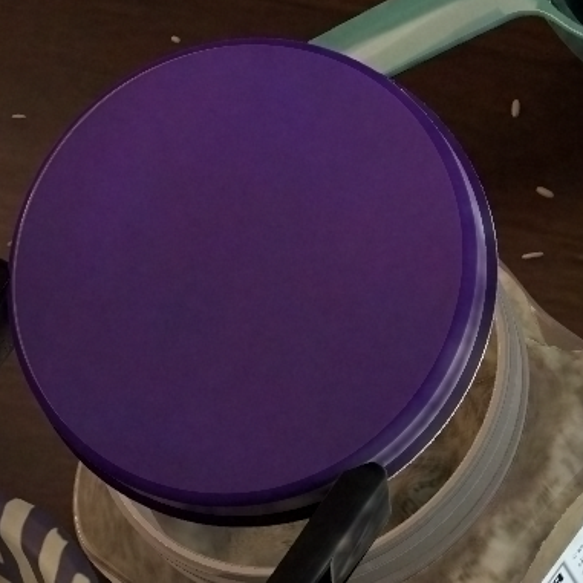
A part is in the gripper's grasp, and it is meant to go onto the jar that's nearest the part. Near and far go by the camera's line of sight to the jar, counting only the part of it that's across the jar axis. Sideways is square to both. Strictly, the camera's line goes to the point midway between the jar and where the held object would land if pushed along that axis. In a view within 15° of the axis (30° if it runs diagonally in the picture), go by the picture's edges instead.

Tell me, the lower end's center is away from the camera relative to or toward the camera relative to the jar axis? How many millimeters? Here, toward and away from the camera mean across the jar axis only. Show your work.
Lower end at x=256, y=282, jar at x=297, y=371
Gap along the axis ≈ 32.1 mm
Pushed straight on, it lands at x=305, y=352
Its miss has a component of 10.7 px away from the camera
Scale that way ≈ 4.24 px/mm
Offset = 10.7 / 4.24 = 2.5 mm
Answer: 2.5 mm away
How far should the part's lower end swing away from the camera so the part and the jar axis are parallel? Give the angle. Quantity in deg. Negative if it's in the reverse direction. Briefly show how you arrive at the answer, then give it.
Lower end at x=256, y=282
10 mm back along its center line: x=243, y=269
If it were straight, that would be at x=239, y=259
The difference has a component of 9.9 px toward the camera
At about 4.41 px/mm, that's 9.9 / 4.41 = 2.2 mm
Its back end leans asin(2.2 / 10) = 13° that way, so its lower end points away from the camera
Answer: -13
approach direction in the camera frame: [0.22, 0.49, 0.84]
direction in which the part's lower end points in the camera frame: [0.15, 0.29, 0.95]
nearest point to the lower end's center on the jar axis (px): x=247, y=301
